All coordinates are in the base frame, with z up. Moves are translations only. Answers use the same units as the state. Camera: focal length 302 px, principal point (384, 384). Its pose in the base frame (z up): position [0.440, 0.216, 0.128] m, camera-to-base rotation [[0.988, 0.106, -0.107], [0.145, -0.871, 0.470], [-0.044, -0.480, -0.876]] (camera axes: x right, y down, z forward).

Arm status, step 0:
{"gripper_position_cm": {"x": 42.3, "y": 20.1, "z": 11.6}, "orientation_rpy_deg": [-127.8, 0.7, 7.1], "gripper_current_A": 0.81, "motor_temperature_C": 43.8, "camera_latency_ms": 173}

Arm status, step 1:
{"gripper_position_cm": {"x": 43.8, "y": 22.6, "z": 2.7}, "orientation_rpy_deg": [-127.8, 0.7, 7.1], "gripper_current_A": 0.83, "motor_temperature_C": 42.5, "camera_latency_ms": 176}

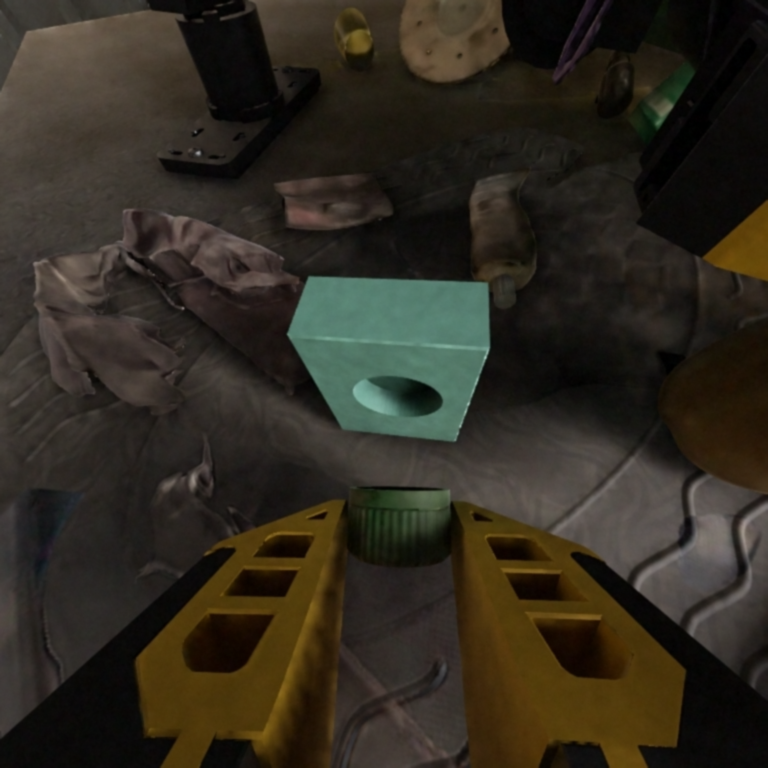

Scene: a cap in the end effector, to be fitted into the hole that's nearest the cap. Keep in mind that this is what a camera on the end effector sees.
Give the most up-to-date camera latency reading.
176 ms

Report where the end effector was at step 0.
{"x": 42.3, "y": 20.1, "z": 11.6}

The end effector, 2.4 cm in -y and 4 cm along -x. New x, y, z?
{"x": 39.8, "y": 20.2, "z": 2.7}
